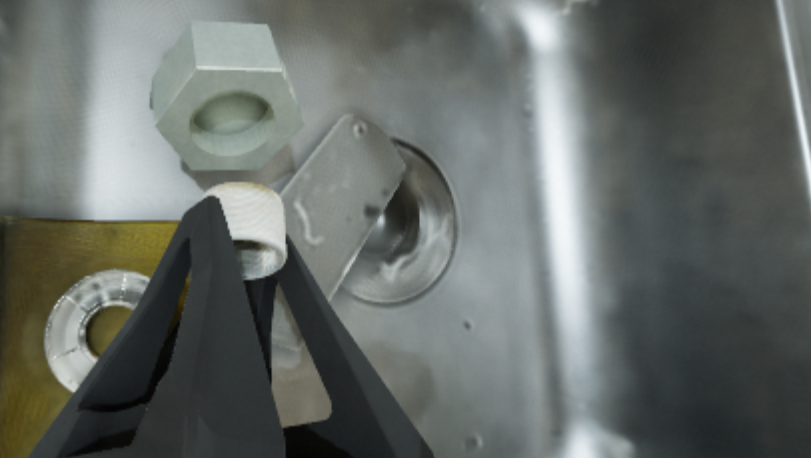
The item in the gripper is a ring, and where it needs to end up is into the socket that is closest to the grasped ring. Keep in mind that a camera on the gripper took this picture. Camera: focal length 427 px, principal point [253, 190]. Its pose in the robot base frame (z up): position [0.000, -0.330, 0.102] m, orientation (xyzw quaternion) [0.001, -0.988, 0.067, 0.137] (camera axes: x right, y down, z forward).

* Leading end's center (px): [240, 207]
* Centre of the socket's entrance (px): [232, 125]
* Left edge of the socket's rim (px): [189, 133]
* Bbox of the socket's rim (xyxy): [189, 90, 275, 156]
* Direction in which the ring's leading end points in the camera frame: [0.00, -0.79, 0.61]
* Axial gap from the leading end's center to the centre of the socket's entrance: 31.5 mm
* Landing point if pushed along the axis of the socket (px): [229, 142]
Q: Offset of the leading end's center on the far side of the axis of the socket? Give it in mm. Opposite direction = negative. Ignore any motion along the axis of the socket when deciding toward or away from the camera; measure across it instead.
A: 8.5
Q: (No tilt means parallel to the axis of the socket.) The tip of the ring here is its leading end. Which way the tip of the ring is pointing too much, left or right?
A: It points too much to the right.
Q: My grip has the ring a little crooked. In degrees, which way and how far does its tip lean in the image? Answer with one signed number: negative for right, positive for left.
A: -9°
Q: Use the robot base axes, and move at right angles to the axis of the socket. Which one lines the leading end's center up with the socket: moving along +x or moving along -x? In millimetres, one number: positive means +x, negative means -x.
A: 0.5
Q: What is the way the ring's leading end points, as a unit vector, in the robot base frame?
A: [-0.14, -0.87, -0.48]
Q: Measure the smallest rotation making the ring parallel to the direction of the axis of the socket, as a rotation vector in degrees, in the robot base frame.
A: [3, -4, 7]
